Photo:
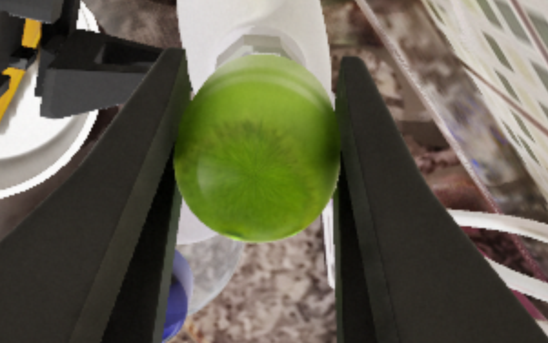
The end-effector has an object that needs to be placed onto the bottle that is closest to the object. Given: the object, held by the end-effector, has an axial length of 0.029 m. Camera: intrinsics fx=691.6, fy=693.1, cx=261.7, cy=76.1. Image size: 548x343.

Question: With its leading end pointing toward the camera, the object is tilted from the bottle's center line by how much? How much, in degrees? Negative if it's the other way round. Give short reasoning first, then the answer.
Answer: Leading end at x=262, y=125
20 mm back along its center line: x=257, y=157
If it were straight, that would be at x=264, y=166
The difference has a component of 9.6 px toward the camera
At about 6.11 px/mm, that's 9.6 / 6.11 = 1.6 mm
Its tail end leans asin(1.6 / 20) = 5° that way, so its leading end points away from the camera
So: -5

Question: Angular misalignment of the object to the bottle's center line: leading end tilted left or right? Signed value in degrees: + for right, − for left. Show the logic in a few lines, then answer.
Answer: Leading end at x=262, y=125
20 mm back along its center line: x=257, y=157
If it were straight, that would be at x=264, y=166
The difference has a component of 6.6 px left
At about 6.52 px/mm, that's 6.6 / 6.52 = 1.0 mm
Its tail end leans asin(1.0 / 20) = 3° that way, so its leading end points right
So: 3
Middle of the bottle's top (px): x=259, y=91
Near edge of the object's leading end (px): x=260, y=53
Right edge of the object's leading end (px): x=335, y=123
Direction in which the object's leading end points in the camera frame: [0.04, -0.18, 0.98]
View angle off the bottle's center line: 16°
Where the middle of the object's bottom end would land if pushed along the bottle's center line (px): x=261, y=90
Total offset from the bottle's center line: 0.5 mm
